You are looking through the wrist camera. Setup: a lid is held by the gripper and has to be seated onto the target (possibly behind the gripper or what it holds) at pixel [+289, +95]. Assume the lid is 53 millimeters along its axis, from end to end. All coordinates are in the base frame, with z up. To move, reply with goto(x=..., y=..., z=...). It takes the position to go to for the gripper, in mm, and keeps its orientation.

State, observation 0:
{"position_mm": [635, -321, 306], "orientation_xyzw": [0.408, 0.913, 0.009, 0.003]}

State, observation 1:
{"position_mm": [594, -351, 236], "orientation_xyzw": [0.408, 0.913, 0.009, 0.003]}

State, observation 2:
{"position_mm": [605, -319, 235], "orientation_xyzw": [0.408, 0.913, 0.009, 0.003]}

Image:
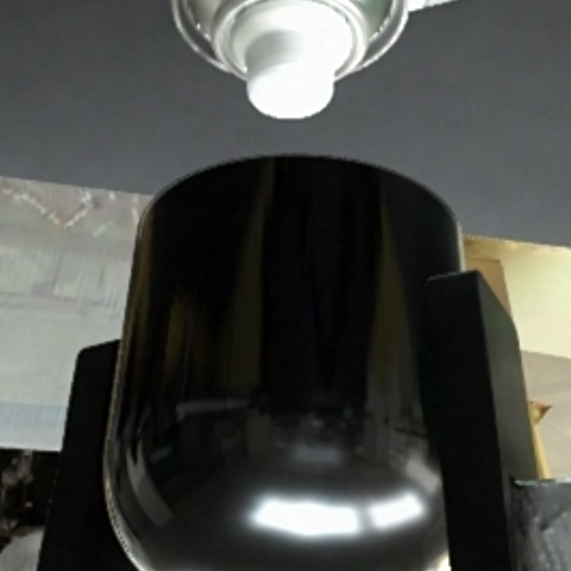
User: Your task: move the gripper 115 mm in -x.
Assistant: goto(x=490, y=-319, z=235)
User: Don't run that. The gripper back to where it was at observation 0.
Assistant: goto(x=635, y=-321, z=306)
